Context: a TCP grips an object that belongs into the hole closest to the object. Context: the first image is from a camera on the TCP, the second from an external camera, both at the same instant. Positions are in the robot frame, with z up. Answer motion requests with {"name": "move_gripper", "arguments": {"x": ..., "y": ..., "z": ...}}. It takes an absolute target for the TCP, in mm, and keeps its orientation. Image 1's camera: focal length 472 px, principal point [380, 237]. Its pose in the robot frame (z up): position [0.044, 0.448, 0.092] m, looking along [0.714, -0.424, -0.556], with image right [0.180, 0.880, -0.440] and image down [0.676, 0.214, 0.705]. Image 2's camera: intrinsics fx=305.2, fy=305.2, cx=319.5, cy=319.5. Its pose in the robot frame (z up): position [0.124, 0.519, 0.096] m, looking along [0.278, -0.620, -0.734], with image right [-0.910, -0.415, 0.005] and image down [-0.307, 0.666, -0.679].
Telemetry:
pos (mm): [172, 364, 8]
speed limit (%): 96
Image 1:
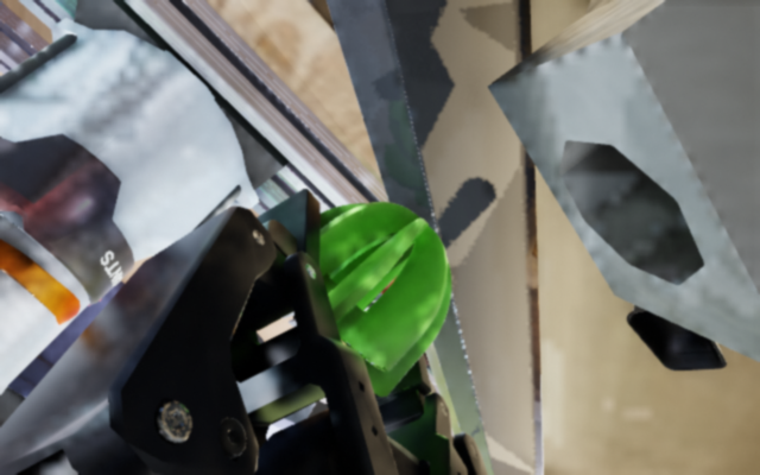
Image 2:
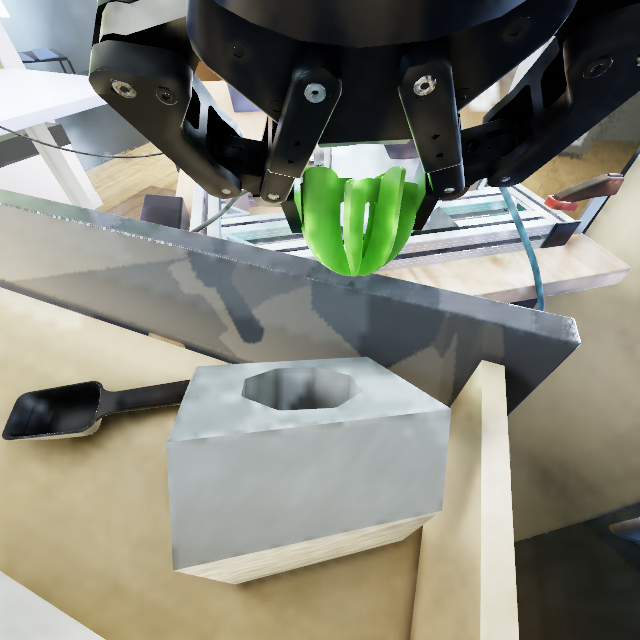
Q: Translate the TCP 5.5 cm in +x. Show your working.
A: Now at [172, 364, 8]
Move by [55, 0, 0]
x: 172 + 55 = 227
y: 364 + 0 = 364
z: 8 + 0 = 8
Answer: {"name": "move_gripper", "arguments": {"x": 227, "y": 364, "z": 8}}

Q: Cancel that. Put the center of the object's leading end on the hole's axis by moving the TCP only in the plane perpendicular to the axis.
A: {"name": "move_gripper", "arguments": {"x": 188, "y": 391, "z": 23}}
